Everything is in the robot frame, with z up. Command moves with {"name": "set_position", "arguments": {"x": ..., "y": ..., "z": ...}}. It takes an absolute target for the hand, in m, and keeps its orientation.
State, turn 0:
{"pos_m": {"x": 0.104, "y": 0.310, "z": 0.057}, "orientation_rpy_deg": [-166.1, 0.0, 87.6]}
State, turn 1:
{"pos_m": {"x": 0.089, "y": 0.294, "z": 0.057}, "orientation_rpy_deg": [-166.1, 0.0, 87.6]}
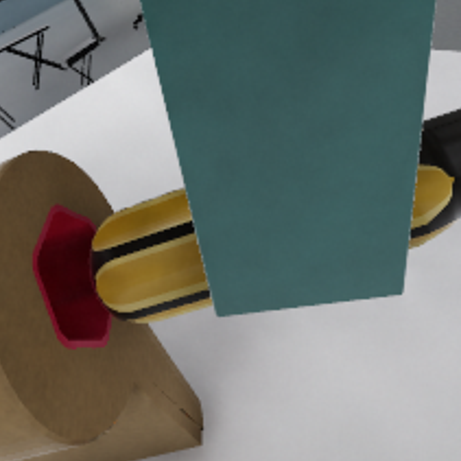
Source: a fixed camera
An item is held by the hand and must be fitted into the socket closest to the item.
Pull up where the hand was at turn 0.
{"x": 0.104, "y": 0.310, "z": 0.057}
